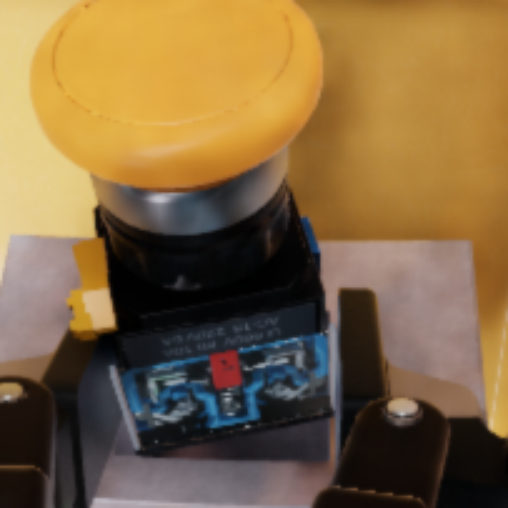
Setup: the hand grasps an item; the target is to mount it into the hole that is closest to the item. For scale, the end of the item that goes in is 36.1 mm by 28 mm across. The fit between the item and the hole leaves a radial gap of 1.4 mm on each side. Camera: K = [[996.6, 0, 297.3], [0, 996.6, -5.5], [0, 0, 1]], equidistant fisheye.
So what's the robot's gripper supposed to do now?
Swing the item's tail end 11° toward the viewer, pivoting on its leading end. Twist it 14° clockwise, as seen from its tail end. Then guide it straight in.

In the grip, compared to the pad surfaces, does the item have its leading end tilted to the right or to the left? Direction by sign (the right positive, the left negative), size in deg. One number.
2

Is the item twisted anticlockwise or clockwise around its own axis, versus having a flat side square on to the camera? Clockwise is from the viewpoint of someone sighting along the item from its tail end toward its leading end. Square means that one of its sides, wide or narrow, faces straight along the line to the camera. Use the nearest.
anticlockwise

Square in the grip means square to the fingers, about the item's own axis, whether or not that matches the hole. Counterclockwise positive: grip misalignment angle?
+15°

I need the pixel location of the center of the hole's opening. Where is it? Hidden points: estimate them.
(225, 382)

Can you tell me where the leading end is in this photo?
(223, 374)

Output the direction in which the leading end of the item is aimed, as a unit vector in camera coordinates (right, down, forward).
[0.04, 0.82, 0.58]

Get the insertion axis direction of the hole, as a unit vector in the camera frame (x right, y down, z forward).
[0.02, 0.69, 0.72]

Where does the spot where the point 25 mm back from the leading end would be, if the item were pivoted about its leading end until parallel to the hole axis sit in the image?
(210, 316)

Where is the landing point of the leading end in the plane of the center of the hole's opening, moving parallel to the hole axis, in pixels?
(225, 381)

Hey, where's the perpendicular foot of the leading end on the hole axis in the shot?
(223, 375)
